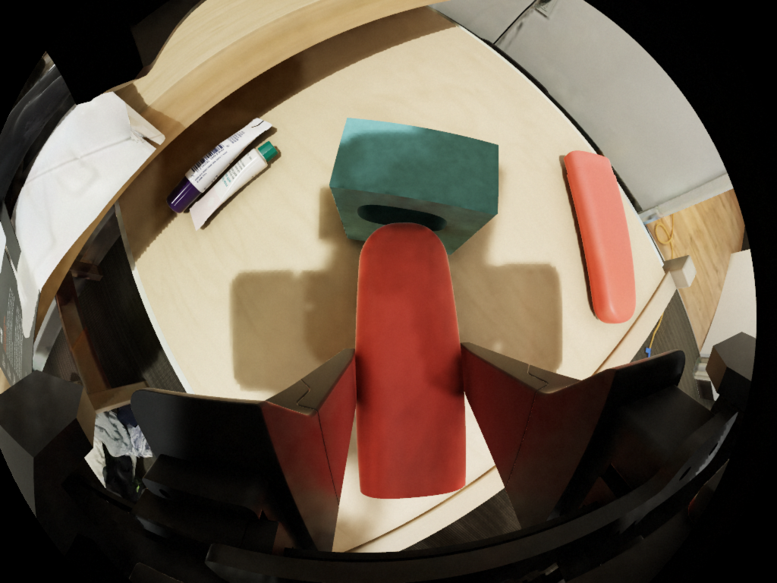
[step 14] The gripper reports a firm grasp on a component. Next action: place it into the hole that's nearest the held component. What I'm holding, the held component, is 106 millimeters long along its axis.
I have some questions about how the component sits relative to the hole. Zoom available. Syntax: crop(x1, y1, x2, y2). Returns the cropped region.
crop(190, 70, 620, 500)
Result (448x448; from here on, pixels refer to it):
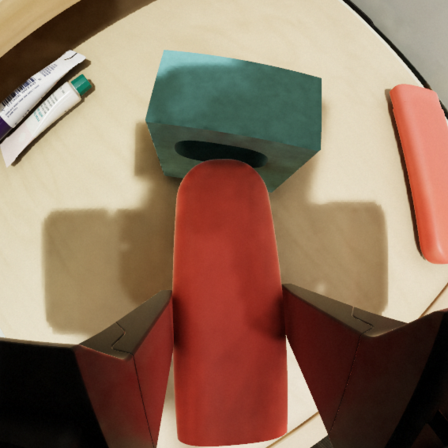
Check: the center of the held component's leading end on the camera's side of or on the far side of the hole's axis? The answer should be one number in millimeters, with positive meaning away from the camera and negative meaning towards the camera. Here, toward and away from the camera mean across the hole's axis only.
+2.2
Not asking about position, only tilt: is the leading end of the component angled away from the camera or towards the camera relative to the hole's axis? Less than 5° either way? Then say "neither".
neither
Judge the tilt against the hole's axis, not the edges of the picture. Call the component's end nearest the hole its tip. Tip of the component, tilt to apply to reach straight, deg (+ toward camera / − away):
4°
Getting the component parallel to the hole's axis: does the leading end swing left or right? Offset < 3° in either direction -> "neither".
right
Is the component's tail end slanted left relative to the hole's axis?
no
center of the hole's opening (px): [220, 155]
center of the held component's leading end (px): [220, 163]
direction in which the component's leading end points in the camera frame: [-0.04, -0.98, 0.17]
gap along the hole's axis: 2.6 mm
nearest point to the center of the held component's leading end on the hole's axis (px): [220, 161]
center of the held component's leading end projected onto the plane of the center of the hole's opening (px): [221, 157]
